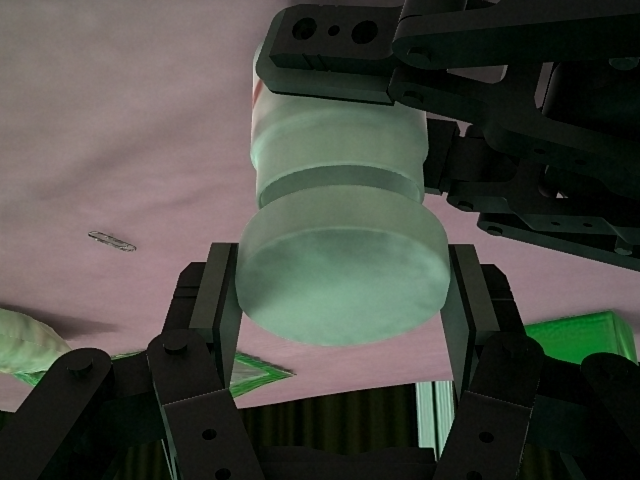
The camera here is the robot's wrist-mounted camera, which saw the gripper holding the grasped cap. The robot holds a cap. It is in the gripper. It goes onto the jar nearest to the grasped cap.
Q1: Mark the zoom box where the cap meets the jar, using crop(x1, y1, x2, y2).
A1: crop(220, 70, 500, 350)
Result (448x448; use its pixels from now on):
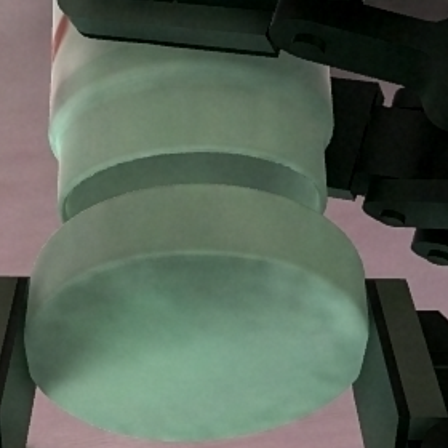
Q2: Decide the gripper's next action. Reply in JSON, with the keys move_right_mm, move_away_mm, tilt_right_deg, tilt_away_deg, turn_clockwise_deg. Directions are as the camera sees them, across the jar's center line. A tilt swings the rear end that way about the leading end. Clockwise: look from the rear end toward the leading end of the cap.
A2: {"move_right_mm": -0.2, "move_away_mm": 2.3, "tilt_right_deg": 0, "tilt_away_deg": 15, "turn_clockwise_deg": 0}
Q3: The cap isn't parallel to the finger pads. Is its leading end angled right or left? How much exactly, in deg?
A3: 1° left
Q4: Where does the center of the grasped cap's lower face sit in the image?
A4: (196, 289)
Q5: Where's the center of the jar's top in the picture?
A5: (193, 212)
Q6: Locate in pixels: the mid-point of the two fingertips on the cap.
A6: (195, 335)
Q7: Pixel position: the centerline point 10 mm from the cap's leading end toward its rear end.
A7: (197, 340)
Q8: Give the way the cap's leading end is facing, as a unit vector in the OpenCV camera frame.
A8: [0.00, -0.80, 0.60]
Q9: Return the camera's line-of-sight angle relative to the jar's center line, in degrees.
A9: 65
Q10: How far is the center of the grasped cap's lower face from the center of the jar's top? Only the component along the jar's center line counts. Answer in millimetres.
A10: 14.9 mm
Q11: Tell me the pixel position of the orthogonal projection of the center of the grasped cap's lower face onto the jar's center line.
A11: (195, 294)
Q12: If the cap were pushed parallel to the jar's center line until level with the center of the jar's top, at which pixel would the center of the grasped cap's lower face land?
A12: (194, 207)
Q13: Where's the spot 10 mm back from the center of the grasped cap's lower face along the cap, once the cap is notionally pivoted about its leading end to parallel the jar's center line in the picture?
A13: (198, 347)
